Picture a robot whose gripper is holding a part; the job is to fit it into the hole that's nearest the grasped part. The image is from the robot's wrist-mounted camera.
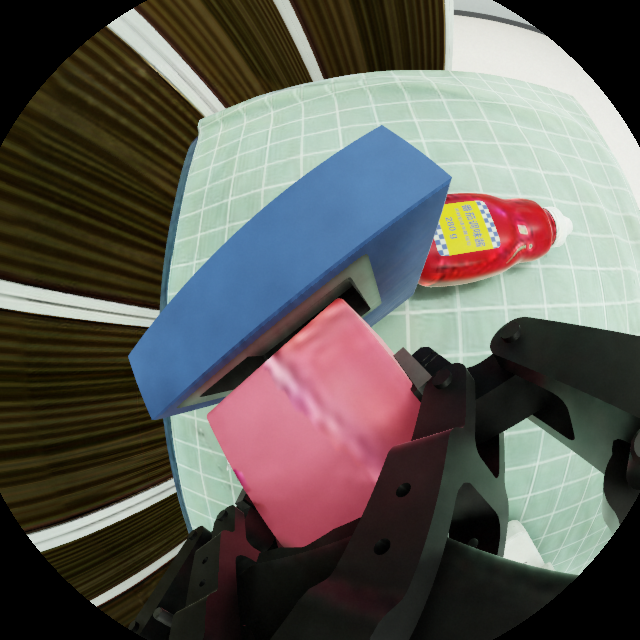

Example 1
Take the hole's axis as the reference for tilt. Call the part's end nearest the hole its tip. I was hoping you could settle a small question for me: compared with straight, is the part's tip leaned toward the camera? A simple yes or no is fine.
No
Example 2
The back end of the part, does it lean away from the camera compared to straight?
No
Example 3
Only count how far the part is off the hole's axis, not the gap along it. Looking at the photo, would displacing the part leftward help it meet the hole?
No
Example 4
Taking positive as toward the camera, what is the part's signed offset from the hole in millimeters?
-3.7 mm
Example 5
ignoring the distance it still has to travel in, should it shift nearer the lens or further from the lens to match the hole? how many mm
nearer the lens, 3.7 mm
